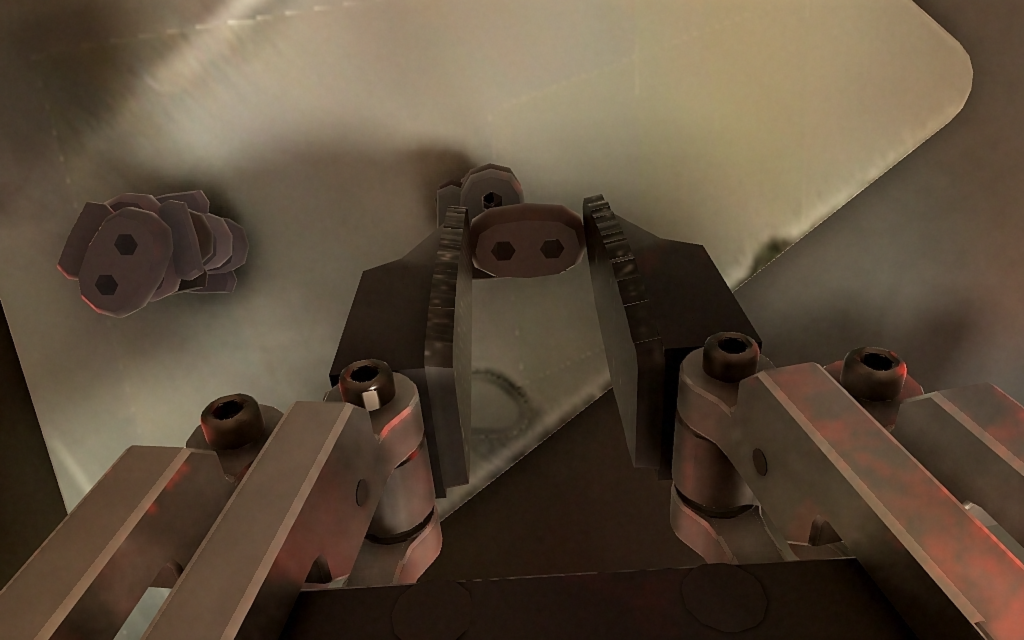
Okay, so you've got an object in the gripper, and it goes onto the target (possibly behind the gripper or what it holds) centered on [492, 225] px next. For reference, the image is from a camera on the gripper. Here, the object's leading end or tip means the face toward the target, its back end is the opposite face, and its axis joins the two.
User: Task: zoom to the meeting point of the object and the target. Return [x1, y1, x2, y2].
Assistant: [450, 120, 660, 330]
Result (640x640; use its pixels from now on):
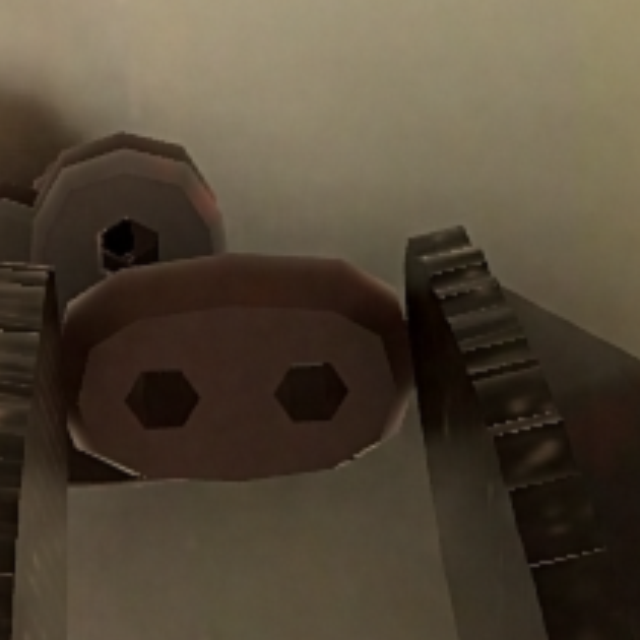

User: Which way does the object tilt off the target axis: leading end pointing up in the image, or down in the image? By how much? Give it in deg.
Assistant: 23 deg up

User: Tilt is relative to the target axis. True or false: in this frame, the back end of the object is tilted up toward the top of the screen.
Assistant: False

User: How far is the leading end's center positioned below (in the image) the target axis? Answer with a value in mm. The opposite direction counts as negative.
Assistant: 0.9

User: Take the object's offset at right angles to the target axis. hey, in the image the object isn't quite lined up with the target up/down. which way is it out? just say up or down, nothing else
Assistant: down

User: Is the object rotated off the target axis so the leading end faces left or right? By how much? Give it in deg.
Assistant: 1 deg left

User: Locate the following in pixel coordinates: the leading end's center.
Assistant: (232, 341)

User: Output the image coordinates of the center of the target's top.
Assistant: (130, 321)

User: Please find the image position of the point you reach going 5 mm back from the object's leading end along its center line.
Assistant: (235, 378)

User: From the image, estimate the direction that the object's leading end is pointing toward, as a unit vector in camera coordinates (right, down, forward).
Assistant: [-0.02, -0.56, 0.83]

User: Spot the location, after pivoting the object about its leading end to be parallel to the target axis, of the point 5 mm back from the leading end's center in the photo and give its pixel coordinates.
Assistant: (234, 346)

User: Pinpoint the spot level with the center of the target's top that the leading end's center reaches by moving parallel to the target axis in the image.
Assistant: (230, 335)
